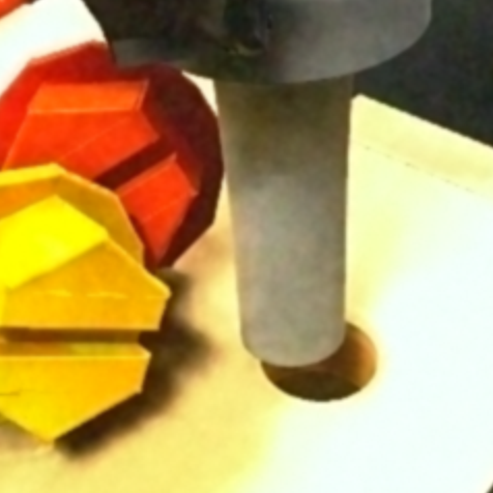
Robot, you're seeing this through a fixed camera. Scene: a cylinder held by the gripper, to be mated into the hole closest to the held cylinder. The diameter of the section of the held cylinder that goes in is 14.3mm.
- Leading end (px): (292, 334)
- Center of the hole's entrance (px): (319, 356)
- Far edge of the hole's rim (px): (320, 315)
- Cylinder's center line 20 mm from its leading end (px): (287, 209)
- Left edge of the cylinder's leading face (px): (240, 334)
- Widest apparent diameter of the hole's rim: 118 px
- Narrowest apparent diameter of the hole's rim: 85 px
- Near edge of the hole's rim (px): (317, 401)
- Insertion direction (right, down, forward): [-0.01, 0.68, 0.73]
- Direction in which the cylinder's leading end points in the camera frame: [0.04, 0.76, 0.65]
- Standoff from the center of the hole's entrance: 3.4 mm
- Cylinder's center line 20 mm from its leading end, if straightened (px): (297, 220)
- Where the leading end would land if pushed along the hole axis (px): (291, 351)
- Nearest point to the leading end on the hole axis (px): (320, 339)

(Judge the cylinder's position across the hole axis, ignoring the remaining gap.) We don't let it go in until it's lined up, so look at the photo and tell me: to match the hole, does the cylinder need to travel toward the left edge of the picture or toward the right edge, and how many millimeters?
Toward the right edge, 3.7 mm

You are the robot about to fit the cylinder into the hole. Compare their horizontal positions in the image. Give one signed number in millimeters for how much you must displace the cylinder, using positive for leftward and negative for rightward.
-3.7 mm

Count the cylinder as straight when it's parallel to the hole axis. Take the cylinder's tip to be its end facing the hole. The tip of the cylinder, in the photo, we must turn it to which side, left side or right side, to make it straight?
left

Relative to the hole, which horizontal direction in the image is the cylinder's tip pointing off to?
Right

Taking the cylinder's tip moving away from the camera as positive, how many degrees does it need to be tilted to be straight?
6.4°
